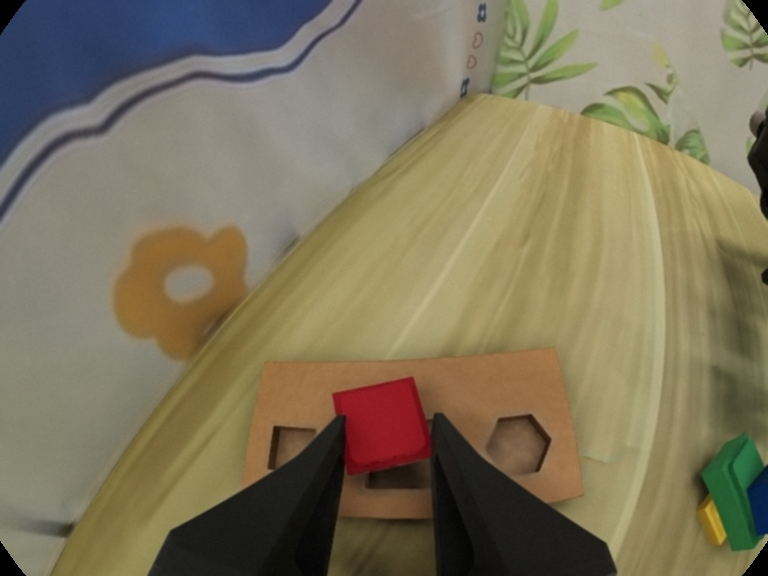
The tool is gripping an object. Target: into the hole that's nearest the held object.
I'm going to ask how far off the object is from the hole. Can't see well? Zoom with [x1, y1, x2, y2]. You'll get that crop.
[320, 330, 500, 510]
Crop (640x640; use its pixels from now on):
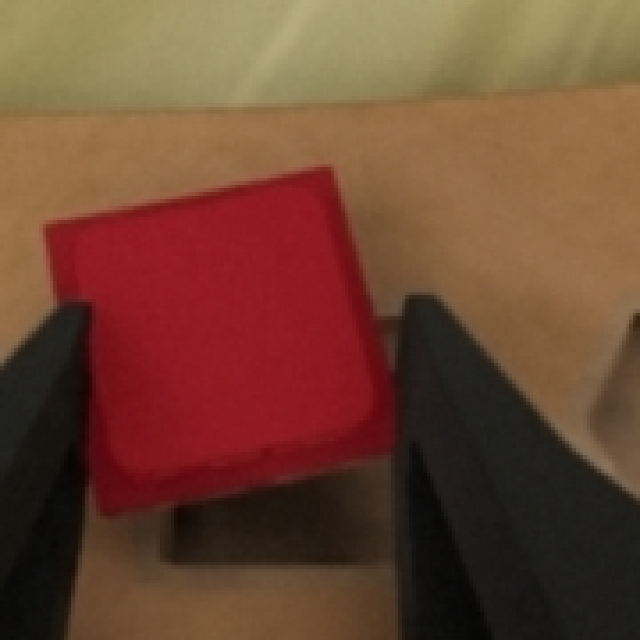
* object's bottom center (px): (221,352)
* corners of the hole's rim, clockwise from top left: (170,322), (418,315), (426,561), (159,563)
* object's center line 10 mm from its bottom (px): (220,334)
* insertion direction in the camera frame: [0.13, 0.63, 0.76]
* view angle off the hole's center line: 10 degrees
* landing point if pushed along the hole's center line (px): (248,398)
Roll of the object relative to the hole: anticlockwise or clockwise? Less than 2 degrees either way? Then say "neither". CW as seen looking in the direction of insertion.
anticlockwise
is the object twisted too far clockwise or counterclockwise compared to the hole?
counterclockwise
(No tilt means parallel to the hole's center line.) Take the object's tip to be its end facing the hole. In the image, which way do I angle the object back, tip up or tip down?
Tip down
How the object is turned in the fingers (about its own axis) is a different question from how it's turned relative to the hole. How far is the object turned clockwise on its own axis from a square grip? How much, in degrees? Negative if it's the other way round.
-16
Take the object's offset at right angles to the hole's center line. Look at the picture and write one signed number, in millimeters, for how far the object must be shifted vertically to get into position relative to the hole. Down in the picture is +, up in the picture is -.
+6.0 mm
